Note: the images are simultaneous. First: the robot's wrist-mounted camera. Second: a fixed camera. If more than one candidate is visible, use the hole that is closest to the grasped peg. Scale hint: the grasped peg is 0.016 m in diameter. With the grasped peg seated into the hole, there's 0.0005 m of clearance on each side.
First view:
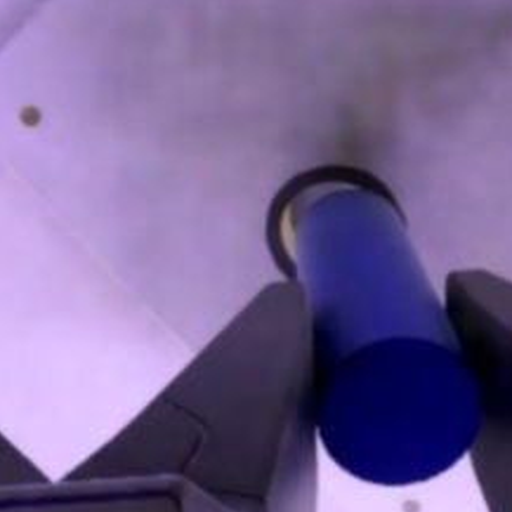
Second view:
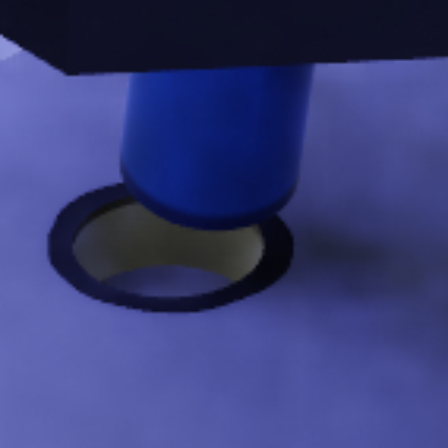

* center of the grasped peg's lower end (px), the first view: [349, 241]
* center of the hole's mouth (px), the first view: [335, 234]
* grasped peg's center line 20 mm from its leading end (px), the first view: [365, 295]
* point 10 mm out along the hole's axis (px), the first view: [326, 261]
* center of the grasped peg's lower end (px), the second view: [208, 170]
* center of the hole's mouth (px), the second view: [168, 243]
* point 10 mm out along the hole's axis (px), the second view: [169, 149]
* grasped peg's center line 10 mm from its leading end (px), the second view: [219, 89]
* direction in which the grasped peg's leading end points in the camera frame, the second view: [-0.12, 0.72, 0.68]
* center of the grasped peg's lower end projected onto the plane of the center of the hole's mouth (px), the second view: [207, 264]
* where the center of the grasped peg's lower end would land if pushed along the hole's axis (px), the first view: [357, 215]
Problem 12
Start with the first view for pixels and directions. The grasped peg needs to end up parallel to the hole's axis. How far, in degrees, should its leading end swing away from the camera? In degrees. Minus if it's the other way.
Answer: -7
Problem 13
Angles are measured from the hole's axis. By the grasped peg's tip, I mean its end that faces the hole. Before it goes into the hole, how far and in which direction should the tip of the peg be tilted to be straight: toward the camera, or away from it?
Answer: 7° toward the camera
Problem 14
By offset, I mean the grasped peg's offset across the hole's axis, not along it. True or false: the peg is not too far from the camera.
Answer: True
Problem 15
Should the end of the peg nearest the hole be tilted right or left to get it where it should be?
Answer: right
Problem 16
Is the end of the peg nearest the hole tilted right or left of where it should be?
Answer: left
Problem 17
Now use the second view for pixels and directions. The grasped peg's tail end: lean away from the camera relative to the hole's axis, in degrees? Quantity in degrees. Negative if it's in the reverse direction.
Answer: -12
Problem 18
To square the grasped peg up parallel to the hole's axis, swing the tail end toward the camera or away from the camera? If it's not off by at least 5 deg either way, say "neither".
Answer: away
